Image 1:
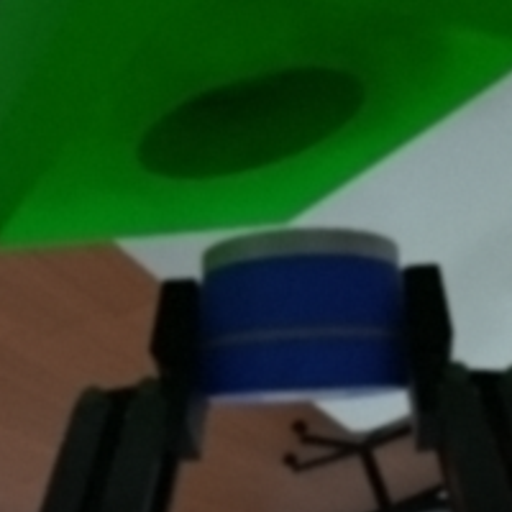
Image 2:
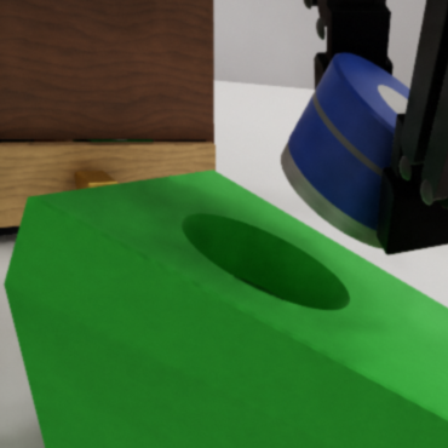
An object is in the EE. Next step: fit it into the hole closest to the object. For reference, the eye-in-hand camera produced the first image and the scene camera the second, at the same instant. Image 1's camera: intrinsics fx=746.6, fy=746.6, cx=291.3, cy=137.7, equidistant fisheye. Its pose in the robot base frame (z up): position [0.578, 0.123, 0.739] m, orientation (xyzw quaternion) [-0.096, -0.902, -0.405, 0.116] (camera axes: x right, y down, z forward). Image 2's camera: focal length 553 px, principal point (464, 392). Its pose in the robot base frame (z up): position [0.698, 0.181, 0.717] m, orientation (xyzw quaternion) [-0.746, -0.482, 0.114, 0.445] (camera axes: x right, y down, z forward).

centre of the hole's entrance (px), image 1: (252, 129)
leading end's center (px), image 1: (300, 254)
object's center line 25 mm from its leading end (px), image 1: (306, 385)
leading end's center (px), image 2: (348, 197)
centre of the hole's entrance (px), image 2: (272, 261)
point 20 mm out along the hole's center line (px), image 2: (305, 190)
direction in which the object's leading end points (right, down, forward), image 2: [-0.62, 0.59, 0.51]
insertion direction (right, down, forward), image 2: [-0.52, 0.78, 0.35]
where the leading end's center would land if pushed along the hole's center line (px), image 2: (312, 270)
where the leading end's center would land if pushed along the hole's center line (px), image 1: (266, 150)
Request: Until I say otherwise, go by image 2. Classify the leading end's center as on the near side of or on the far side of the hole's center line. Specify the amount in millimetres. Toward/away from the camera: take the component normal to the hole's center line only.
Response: far side, 8.1 mm
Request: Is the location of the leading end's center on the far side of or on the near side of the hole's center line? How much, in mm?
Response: far side, 8.1 mm
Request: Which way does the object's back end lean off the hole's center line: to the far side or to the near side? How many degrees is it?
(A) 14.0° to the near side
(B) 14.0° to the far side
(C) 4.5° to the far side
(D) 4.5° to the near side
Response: A
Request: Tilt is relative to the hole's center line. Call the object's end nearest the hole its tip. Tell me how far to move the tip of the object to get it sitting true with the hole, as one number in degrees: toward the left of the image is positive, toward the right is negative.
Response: -5.5°
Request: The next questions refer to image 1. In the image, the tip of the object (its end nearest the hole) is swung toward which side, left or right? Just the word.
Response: right
